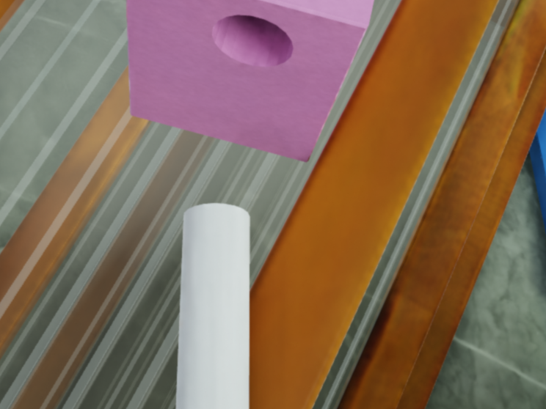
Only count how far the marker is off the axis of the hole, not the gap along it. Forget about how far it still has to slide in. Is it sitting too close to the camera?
No

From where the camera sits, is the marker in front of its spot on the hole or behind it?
behind

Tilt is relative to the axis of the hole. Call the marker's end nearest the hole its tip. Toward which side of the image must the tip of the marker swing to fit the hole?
Right

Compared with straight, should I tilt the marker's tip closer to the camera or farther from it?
Closer to the camera.

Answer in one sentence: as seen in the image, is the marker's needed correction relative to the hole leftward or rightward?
Its needed correction is leftward.
